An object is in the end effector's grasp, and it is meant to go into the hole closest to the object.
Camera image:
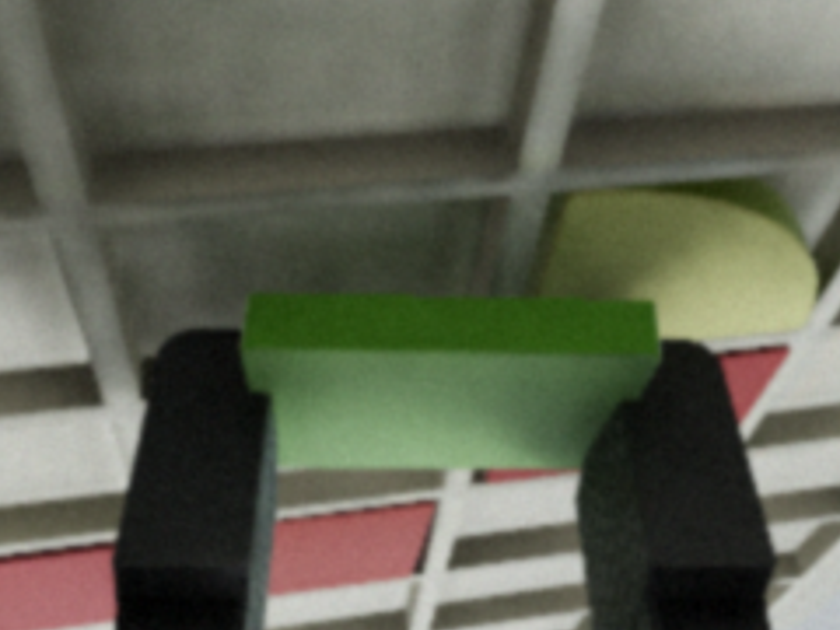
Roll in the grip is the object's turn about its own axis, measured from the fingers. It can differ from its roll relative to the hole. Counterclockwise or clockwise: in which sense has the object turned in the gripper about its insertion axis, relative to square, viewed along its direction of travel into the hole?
Counterclockwise
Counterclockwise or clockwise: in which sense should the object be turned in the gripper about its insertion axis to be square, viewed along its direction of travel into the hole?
Clockwise
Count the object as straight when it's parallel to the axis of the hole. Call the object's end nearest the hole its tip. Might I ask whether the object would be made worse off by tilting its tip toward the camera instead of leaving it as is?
Yes
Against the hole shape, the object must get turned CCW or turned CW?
CW
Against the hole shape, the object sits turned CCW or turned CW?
CCW
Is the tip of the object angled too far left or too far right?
Too far right
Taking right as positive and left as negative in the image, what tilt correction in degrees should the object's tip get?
-8°
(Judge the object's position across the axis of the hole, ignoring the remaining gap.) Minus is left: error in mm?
9.0 mm
